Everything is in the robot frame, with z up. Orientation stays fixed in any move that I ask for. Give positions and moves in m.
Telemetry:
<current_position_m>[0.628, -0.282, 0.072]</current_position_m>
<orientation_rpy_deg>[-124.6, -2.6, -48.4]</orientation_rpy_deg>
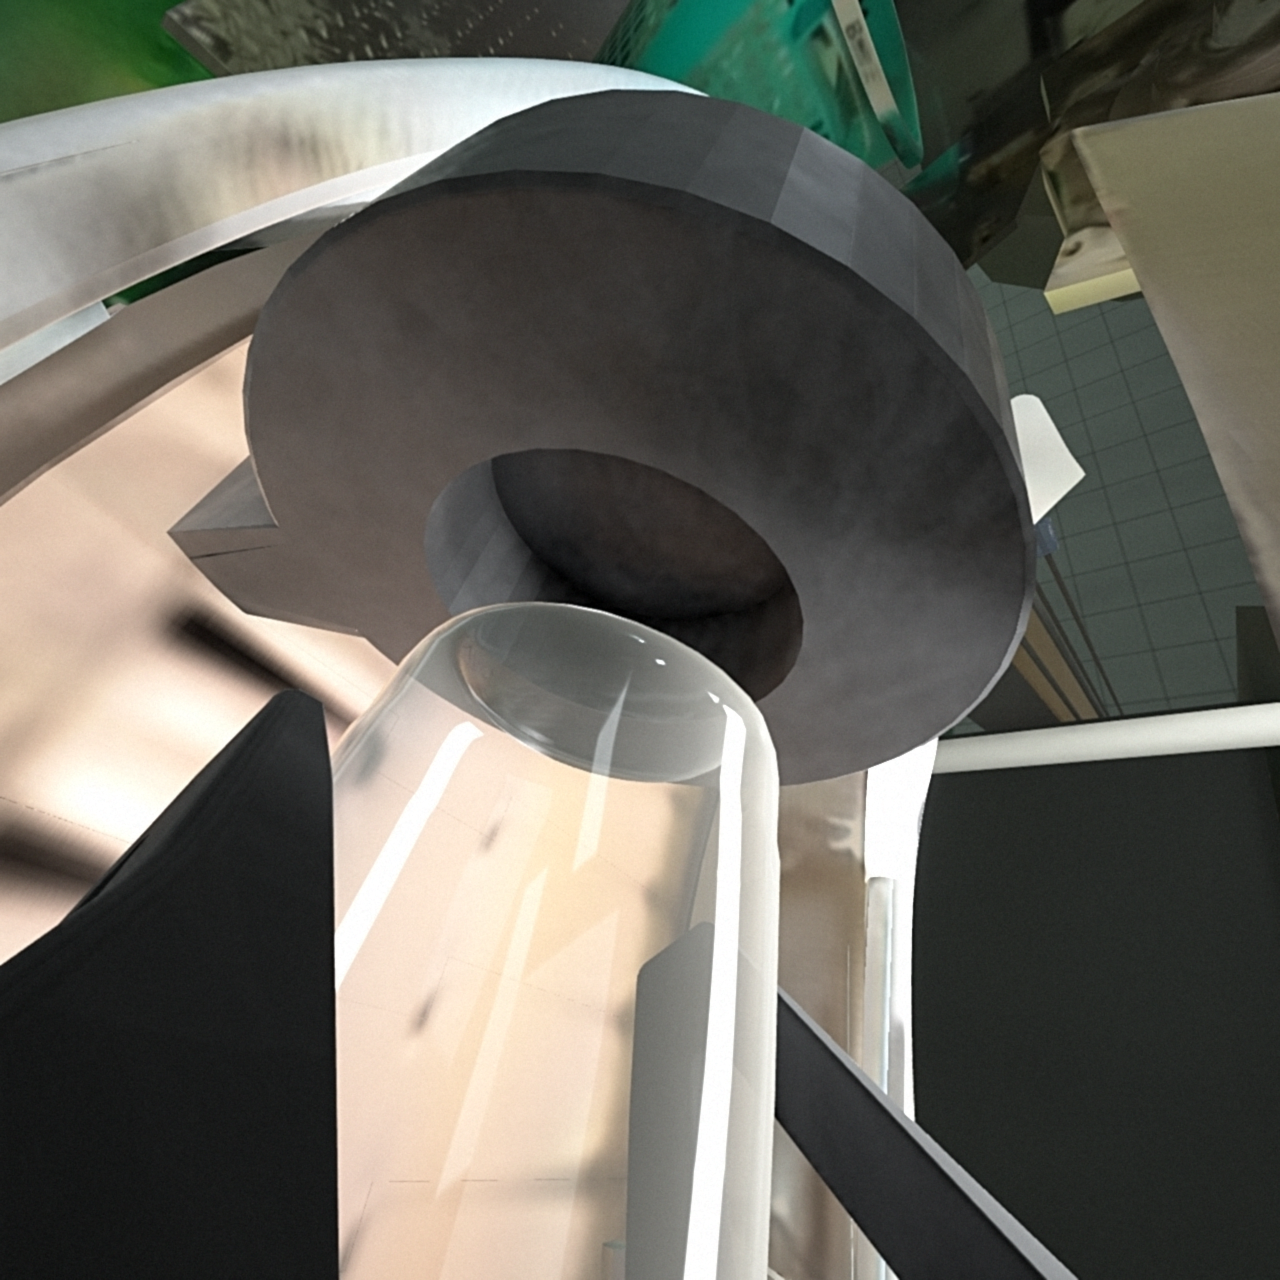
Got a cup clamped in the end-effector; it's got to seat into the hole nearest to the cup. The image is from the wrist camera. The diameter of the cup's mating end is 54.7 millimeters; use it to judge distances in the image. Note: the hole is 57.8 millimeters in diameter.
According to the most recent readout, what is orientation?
[-124.6, -2.6, -48.4]

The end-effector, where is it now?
[0.628, -0.282, 0.072]
